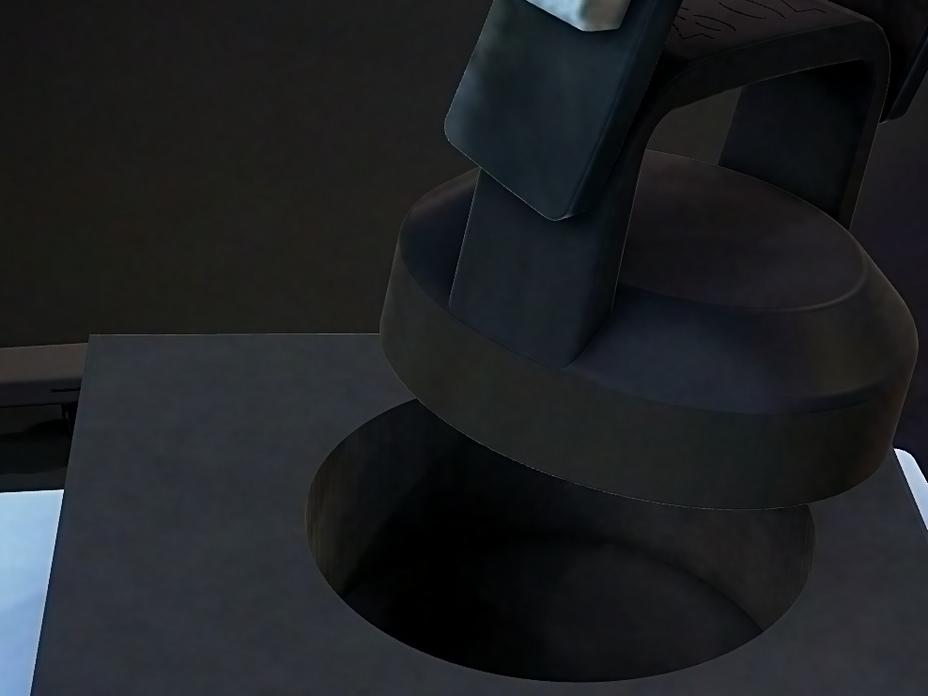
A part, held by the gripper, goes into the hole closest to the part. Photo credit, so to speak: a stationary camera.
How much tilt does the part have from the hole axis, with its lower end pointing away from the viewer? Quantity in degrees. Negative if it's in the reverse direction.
-7
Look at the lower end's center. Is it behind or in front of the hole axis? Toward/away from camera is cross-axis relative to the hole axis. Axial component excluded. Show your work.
Lower end at [634, 374], hole at [559, 515]
Gap along the axis ≈ 31.3 mm
Pushed straight in, it lands at [619, 546]
Its miss has a component of 25.6 px toward the viewer
Scale that way ≈ 3.83 px/mm
Offset = 25.6 / 3.83 = 6.7 mm
Answer: In front
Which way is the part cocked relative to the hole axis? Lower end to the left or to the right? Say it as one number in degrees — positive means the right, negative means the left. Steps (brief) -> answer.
Lower end at [634, 374]
50 mm back along its center line: [715, 51]
If it were straight, that would be at [662, 59]
The difference has a component of 53.2 px to the right
At about 7.45 px/mm, that's 53.2 / 7.45 = 7.1 mm
Its rear end leans asin(7.1 / 50) = 8° that way, so its lower end points to the left
Answer: -8
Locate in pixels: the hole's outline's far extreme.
[572, 380]
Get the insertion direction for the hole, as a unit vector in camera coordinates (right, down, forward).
[-0.03, 0.85, 0.52]
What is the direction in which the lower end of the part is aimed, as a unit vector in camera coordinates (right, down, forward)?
[-0.18, 0.89, 0.43]
